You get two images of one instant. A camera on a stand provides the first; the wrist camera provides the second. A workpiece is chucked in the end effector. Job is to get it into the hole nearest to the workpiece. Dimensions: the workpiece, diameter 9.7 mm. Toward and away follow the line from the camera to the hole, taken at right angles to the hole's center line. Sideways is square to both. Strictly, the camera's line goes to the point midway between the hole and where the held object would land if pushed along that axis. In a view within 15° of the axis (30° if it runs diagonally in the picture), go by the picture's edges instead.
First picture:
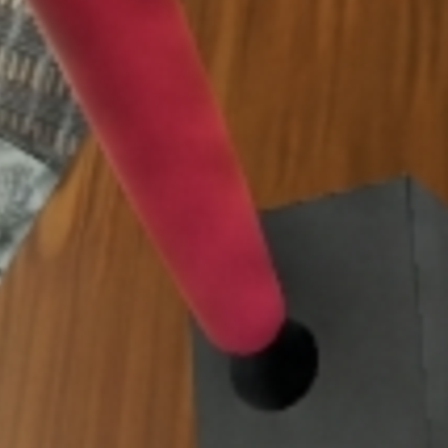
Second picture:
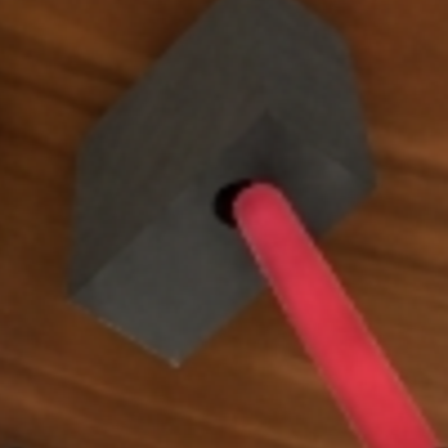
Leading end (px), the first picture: (247, 323)
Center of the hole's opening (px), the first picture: (273, 363)
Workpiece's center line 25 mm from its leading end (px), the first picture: (200, 218)
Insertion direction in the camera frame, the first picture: [0.58, 0.11, 0.81]
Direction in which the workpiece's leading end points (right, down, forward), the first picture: [0.31, 0.27, 0.91]
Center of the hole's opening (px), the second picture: (242, 204)
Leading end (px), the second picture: (253, 197)
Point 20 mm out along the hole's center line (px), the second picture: (248, 277)
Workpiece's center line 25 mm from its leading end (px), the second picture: (310, 294)
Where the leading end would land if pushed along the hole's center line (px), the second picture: (252, 186)
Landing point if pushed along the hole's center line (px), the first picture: (260, 329)

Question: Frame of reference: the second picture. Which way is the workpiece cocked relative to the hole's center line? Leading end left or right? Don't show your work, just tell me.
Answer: Left

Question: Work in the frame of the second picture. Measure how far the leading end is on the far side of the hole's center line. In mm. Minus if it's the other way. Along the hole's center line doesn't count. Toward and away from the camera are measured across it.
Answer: -3.7

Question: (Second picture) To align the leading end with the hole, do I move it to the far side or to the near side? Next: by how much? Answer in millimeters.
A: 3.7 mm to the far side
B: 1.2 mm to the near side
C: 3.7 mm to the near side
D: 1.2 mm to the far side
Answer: A

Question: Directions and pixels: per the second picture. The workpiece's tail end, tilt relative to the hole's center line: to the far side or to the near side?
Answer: Far side

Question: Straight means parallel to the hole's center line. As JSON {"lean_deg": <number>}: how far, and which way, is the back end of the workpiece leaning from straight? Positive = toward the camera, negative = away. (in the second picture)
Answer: {"lean_deg": -6}

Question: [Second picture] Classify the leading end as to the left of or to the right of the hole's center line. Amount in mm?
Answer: 2.0 mm right

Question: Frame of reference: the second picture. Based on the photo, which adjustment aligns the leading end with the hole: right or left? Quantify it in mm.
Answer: 2.0 mm left

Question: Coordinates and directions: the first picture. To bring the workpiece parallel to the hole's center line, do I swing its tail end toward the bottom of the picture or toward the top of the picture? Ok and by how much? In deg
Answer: 16° down

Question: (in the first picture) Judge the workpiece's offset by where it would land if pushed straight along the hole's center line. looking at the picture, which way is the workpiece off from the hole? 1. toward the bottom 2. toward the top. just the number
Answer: 2
